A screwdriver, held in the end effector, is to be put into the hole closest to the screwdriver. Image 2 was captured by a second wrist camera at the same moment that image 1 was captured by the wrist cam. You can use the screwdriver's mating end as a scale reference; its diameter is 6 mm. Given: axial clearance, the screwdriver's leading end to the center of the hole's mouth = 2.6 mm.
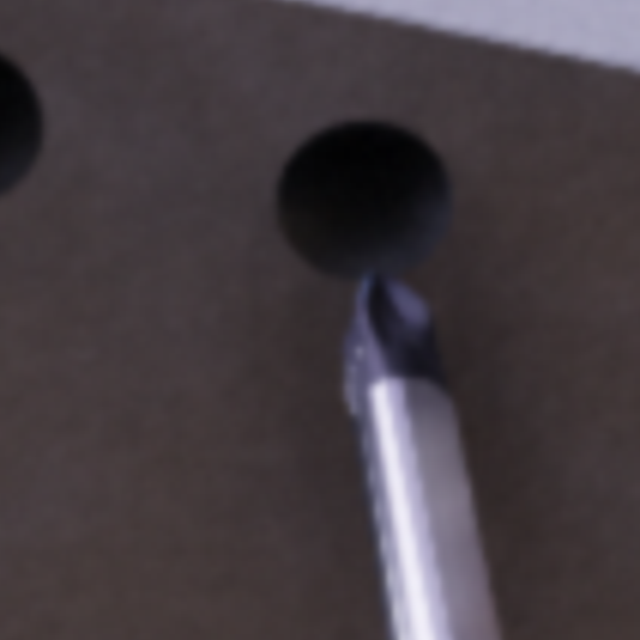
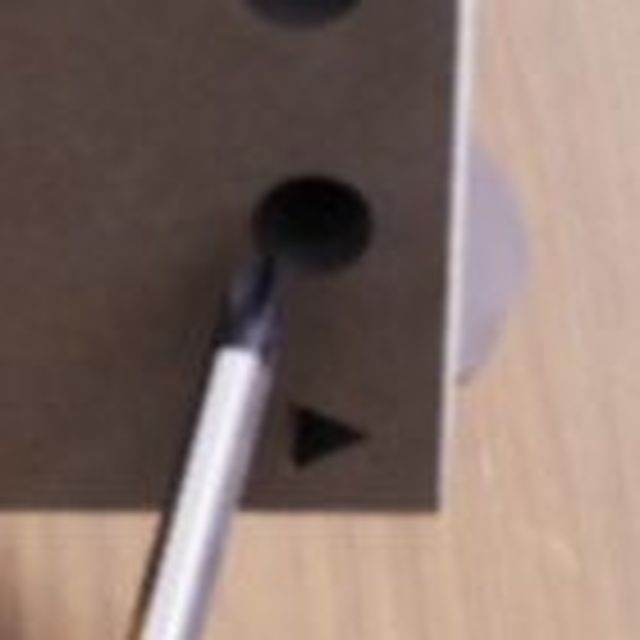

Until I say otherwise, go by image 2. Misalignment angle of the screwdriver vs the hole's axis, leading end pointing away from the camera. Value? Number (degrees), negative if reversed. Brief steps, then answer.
If it were straight, the screwdriver would be seen about 39° from end-on
It's seen about 44° from end-on
Its rear end leans 44 - 39 = 5° away from the camera, so its leading end points towards the camera
Final answer: -5
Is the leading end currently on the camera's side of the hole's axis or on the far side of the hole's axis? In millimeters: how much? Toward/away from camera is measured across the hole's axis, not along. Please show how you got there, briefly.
Image 2: leading end at (265, 261), hole at (311, 227)
Image 1: leading end at (378, 281), hole at (364, 202)
Let g be the gap along the axis, d the offset away from image 2's camera, and s the offset to the right in image 2
s ≈ -3.5 mm
In image 2 it looks 3.3 mm out along the axis: 0.61 g + 0.79 d + 0.01 s = 3.3
In image 1 it looks 0.3 mm across the axis (right is positive): 0.89 d + 0.46 s = 0.3
Solving: g = 2.7 mm, d = 2.1 mm
Final answer: 2.1 mm to the far side
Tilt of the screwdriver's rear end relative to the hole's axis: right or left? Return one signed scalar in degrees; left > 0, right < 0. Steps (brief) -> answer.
Leading end at (265, 261)
30 mm back along its center line: (197, 513)
If it were straight, that would be at (225, 497)
The difference has a component of 25.3 px left
At about 11.97 px/mm, that's 25.3 / 11.97 = 2.1 mm
Its rear end leans asin(2.1 / 30) = 4° that way, so its leading end points right
Final answer: 4
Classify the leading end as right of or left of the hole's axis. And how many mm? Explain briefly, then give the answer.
Leading end at (265, 261), hole at (311, 227)
Gap along the axis ≈ 2.6 mm
Pushed straight in, it lands at (269, 242)
Its miss has a component of 38.8 px left
Scale that way ≈ 11.09 px/mm
Offset = 38.8 / 11.09 = 3.5 mm
Final answer: 3.5 mm left
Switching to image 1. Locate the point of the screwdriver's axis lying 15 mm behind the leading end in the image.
(404, 429)
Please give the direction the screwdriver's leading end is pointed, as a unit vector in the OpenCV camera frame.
[-0.19, -0.66, 0.73]
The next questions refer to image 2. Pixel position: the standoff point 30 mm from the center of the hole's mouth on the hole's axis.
(274, 460)
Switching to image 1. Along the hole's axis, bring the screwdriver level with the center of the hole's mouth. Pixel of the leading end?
(375, 261)
